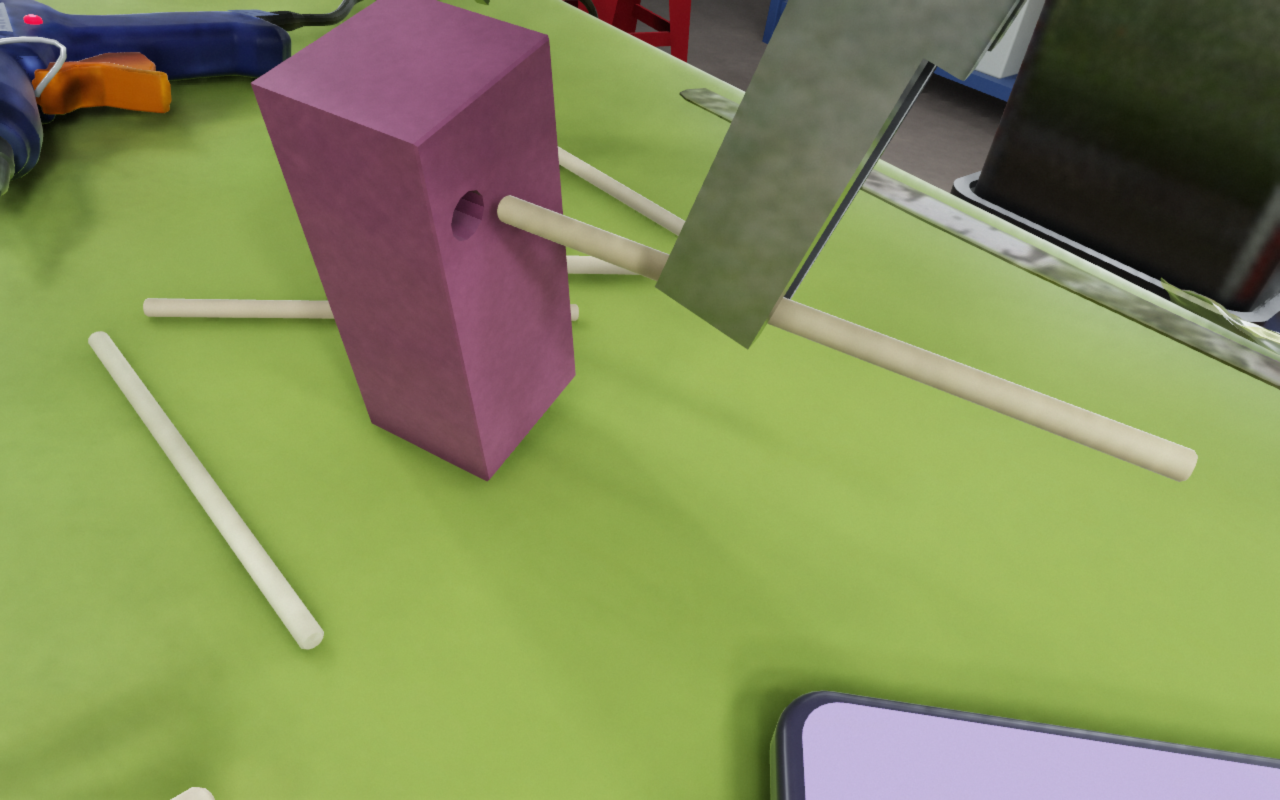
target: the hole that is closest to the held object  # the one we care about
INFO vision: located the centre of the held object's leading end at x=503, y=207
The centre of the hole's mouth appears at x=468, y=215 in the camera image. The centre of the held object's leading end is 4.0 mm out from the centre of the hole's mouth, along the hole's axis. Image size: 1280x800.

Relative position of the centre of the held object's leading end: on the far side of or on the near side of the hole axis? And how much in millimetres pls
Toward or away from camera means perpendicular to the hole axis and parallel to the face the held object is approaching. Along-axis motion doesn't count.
far side, 2.2 mm

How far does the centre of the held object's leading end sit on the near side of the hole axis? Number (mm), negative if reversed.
-2.2

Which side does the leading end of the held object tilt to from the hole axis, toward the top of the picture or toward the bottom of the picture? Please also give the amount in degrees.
0 deg

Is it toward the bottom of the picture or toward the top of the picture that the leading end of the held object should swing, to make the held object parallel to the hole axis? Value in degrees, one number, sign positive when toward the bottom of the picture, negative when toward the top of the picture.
0

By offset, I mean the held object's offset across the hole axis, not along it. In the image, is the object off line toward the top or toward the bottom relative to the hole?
Toward the top

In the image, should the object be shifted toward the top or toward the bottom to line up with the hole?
Toward the bottom

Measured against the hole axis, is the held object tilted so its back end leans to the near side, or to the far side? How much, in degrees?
far side, 1 deg

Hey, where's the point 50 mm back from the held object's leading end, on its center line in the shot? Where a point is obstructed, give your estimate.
x=808, y=323

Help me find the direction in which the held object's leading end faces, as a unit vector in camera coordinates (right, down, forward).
[-0.88, -0.38, 0.30]

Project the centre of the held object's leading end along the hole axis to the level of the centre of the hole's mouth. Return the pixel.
x=482, y=199

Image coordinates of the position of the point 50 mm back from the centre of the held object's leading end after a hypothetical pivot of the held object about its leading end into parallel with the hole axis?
x=806, y=324
